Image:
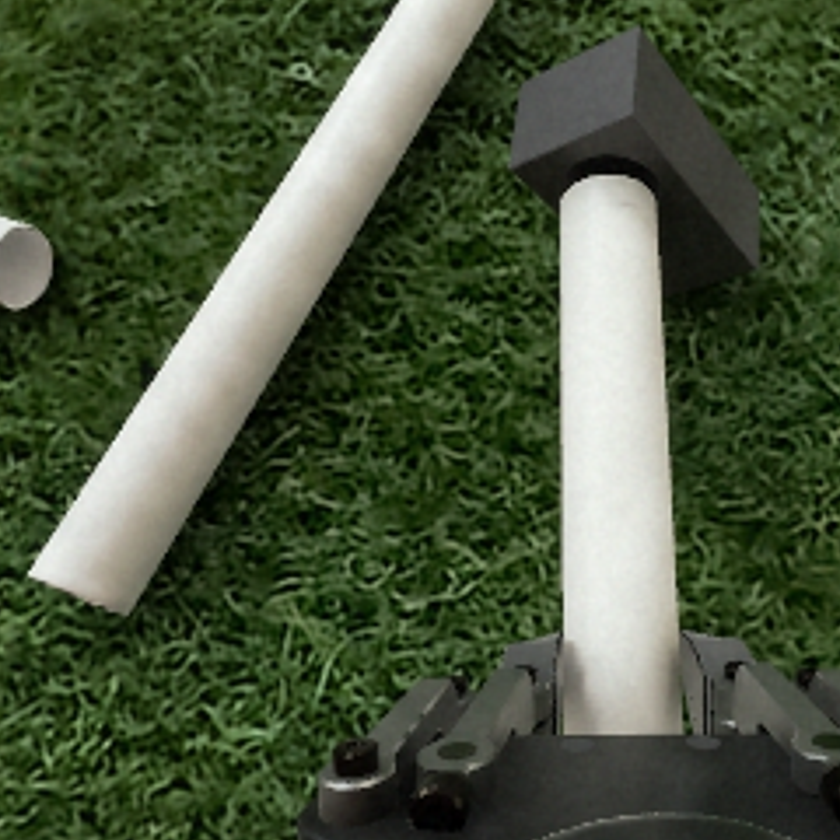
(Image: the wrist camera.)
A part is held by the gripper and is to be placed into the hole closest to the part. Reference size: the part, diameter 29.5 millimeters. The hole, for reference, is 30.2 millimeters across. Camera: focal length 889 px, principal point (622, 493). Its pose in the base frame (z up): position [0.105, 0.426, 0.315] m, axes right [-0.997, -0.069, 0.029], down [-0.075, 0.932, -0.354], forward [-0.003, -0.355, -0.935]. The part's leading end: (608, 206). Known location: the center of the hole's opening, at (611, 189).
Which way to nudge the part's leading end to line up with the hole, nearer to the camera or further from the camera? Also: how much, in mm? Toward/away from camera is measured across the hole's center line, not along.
nearer, 2.7 mm
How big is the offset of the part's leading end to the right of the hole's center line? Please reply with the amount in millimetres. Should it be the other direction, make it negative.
-0.6
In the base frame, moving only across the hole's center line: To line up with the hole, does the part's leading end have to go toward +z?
yes
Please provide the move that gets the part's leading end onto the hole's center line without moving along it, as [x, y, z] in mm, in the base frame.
[-0.7, 0.0, 2.7]
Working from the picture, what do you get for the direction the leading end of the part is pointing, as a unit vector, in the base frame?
[0.10, -1.00, 0.00]
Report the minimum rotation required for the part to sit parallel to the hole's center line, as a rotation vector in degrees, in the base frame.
[0, 0, -6]
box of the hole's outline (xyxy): [563, 155, 660, 221]
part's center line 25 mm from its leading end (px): (610, 274)
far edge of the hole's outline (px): (608, 220)
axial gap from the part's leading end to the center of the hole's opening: 4.2 mm
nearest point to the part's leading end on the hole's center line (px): (610, 201)
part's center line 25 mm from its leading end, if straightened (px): (602, 274)
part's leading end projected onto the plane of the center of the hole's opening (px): (609, 195)
